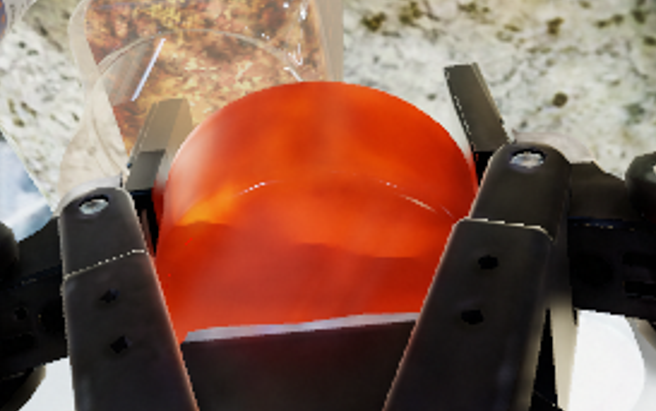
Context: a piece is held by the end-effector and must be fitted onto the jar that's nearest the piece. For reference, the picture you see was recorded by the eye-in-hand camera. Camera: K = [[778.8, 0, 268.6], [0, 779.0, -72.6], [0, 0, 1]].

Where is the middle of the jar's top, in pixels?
(187, 203)
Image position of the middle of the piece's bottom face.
(319, 205)
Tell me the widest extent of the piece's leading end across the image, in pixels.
308 px
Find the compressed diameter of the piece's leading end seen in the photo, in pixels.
234 px
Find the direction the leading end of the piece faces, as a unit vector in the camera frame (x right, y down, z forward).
[0.04, -0.42, 0.91]
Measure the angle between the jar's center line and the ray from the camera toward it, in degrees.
45 degrees
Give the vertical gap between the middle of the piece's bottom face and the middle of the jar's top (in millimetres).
3.3 mm
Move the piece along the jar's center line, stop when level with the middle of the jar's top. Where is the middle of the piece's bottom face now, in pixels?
(319, 193)
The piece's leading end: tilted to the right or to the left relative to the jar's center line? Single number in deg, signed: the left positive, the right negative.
1
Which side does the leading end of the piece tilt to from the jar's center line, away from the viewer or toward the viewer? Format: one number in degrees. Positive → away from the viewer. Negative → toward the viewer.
0
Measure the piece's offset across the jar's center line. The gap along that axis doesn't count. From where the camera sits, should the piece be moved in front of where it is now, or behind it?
behind
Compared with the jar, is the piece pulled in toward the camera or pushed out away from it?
Pulled in
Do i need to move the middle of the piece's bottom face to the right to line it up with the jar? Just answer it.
No
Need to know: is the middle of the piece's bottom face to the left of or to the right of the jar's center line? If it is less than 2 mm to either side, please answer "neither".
Right
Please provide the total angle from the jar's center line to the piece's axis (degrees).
1 degree
